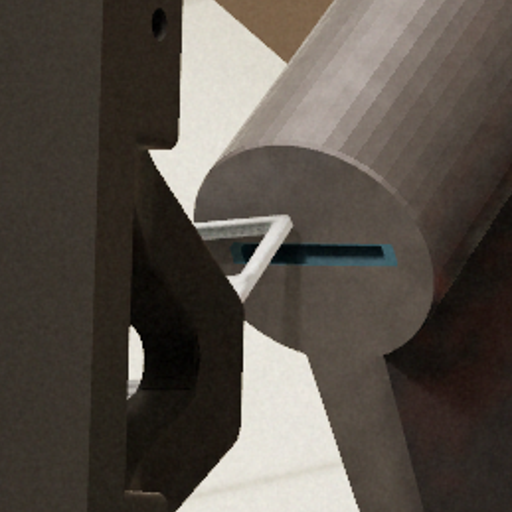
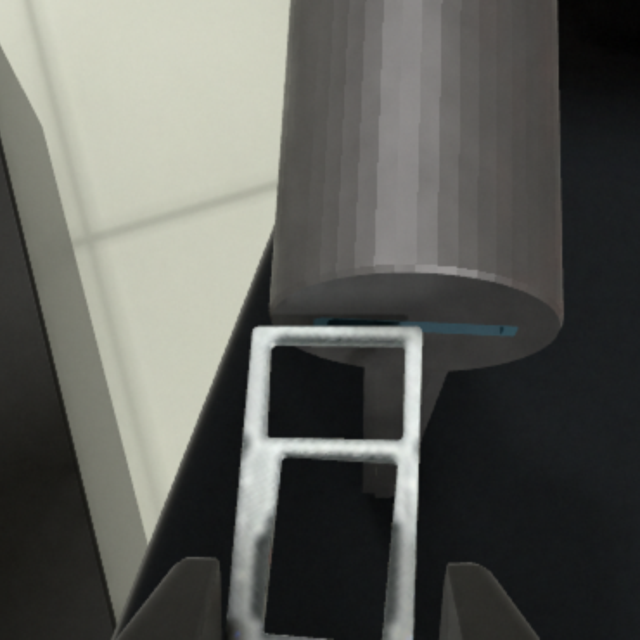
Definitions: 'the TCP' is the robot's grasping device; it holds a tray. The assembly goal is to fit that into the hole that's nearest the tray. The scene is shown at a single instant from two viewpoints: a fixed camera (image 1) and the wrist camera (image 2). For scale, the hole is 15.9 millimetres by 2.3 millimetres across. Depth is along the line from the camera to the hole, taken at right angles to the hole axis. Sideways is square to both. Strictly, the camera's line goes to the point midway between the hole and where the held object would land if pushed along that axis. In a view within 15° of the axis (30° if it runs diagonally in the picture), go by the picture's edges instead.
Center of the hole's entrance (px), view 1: [312, 254]
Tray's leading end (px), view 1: [229, 223]
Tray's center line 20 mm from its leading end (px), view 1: [148, 343]
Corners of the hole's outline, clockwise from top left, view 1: [239, 243], [381, 245], [387, 264], [245, 262]
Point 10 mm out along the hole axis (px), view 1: [273, 310]
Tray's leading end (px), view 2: [337, 326]
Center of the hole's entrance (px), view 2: [415, 326]
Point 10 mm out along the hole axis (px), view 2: [412, 434]
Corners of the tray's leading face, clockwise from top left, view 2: [252, 323], [421, 325], [422, 330], [254, 327]
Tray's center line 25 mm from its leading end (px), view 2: [323, 624]
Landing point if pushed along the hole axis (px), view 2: [338, 303]
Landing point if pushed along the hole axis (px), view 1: [237, 212]
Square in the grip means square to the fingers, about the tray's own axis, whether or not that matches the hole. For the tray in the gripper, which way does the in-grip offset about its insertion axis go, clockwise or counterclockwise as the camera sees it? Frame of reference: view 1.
counterclockwise
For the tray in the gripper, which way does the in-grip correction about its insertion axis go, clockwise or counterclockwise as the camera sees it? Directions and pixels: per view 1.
clockwise
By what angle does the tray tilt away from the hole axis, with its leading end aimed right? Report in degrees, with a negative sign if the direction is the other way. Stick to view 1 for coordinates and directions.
-1
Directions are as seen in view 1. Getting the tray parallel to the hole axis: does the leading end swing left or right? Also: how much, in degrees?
Right, 1°
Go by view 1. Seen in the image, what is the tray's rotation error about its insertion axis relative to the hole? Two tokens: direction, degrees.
anticlockwise 6
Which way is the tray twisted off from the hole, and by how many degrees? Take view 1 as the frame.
Counterclockwise, 6°
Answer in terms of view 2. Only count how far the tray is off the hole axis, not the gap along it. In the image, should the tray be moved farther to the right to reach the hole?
Yes
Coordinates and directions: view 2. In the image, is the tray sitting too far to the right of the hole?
No
